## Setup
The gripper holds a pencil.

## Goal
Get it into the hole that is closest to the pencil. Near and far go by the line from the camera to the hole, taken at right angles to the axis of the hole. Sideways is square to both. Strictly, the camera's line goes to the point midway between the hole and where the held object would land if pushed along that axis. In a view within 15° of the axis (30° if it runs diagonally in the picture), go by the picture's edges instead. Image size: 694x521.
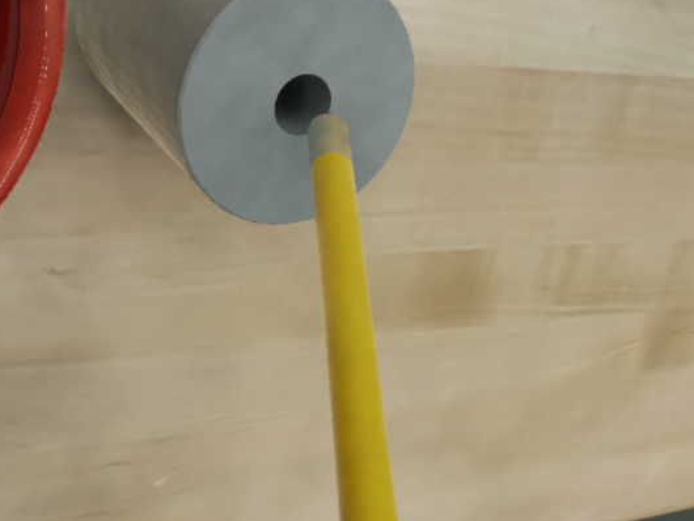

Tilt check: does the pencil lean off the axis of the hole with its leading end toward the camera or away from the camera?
Away
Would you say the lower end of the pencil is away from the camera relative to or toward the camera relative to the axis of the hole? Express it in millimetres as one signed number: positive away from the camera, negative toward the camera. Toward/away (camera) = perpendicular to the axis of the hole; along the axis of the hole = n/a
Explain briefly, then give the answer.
Leading end at (327,126), hole at (303,105)
Gap along the axis ≈ 13.2 mm
Pushed straight in, it lands at (293,97)
Its miss has a component of 12.5 px toward the camera
Scale that way ≈ 4.56 px/mm
Offset = 12.5 / 4.56 = 2.7 mm
So: -2.7
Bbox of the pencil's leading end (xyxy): [309, 110, 344, 142]
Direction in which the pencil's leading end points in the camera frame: [-0.10, -0.70, 0.70]
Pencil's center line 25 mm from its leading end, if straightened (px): (399,187)
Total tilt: 25 degrees
